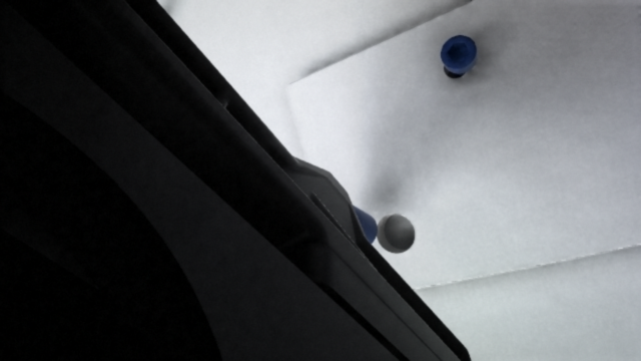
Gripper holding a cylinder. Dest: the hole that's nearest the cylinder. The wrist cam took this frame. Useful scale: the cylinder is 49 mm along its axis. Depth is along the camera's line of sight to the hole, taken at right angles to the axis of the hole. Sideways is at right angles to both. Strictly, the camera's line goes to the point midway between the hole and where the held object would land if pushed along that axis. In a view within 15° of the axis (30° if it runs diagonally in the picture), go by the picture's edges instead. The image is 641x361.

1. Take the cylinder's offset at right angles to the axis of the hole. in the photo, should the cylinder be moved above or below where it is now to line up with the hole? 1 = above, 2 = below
2

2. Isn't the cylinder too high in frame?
Yes

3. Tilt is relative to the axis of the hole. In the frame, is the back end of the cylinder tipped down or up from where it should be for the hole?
up

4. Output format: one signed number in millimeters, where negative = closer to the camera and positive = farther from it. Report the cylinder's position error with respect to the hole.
9

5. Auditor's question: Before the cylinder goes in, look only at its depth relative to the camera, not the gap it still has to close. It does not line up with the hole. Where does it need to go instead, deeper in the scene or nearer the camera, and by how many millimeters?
Nearer the camera, 9 mm
